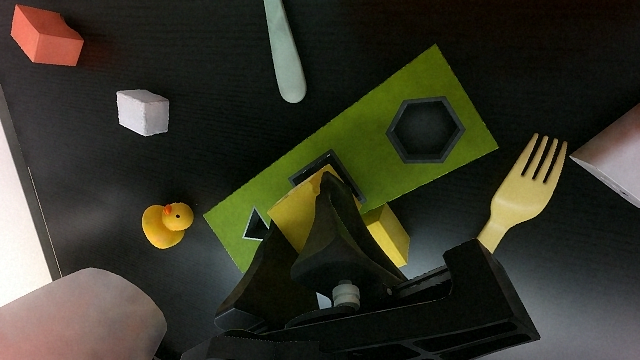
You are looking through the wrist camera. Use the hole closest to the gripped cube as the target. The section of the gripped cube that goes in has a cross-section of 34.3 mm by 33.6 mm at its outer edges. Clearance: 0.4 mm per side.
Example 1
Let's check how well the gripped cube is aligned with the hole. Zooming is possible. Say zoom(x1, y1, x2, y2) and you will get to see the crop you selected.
zoom(270, 120, 410, 260)
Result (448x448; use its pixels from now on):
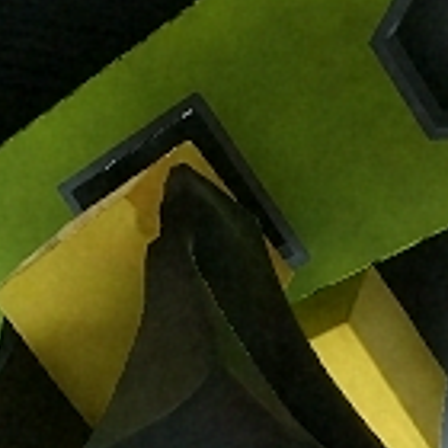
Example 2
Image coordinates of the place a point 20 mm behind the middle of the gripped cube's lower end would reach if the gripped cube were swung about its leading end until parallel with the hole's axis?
(137, 286)
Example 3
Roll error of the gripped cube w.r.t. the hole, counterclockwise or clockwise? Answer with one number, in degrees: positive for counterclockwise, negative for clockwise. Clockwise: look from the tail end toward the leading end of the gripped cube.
+2
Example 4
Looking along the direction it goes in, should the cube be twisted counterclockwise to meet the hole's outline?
No.
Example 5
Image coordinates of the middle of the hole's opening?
(177, 221)
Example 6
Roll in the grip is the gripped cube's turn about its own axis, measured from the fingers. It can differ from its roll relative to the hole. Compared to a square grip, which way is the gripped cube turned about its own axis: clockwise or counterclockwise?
clockwise
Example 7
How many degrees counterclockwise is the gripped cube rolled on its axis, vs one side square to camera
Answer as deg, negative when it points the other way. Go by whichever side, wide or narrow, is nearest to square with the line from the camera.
-18
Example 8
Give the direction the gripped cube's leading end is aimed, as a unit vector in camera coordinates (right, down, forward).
[0.30, -0.32, 0.90]
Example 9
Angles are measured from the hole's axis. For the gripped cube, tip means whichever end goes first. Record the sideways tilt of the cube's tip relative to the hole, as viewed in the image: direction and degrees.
Left, 4°
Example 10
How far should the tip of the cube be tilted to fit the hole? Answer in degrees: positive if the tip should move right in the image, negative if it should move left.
+4°
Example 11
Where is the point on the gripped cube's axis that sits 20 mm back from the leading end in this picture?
(144, 290)
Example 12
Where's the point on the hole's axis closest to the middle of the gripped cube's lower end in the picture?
(171, 226)
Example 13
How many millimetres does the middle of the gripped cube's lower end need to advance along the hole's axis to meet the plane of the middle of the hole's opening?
3 mm
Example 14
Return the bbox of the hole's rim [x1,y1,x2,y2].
[69, 105, 294, 326]
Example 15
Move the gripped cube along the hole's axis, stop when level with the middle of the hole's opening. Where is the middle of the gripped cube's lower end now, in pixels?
(182, 242)
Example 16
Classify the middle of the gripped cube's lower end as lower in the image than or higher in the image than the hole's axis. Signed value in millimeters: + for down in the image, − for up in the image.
+4
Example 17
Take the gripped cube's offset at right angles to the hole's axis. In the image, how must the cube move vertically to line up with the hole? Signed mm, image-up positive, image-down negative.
+4 mm
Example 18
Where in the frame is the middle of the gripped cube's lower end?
(176, 247)
